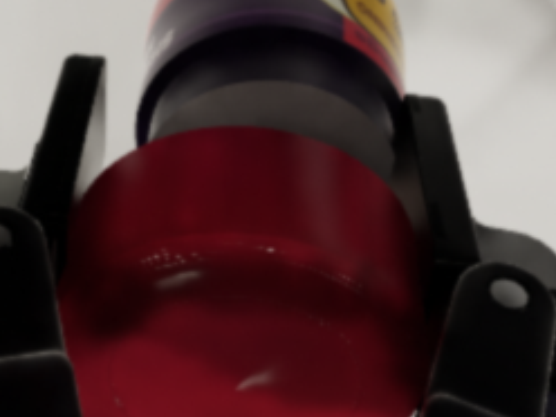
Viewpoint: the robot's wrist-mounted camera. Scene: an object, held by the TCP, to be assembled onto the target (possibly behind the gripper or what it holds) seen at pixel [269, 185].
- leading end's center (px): (241, 258)
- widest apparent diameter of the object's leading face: 347 px
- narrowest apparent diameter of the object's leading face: 244 px
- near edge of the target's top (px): (275, 80)
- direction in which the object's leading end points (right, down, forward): [0.05, -0.53, 0.84]
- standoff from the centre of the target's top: 19.1 mm
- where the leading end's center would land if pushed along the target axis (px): (246, 171)
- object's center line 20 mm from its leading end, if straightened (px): (234, 371)
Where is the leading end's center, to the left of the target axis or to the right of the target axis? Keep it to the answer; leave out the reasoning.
left
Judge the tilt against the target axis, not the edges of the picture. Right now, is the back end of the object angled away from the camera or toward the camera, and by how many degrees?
Away from the camera, 2 degrees
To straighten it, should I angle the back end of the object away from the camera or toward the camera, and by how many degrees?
Toward the camera, 2 degrees
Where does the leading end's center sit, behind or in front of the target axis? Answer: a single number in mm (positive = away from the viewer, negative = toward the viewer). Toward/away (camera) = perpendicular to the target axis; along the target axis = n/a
-2.6
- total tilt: 2 degrees
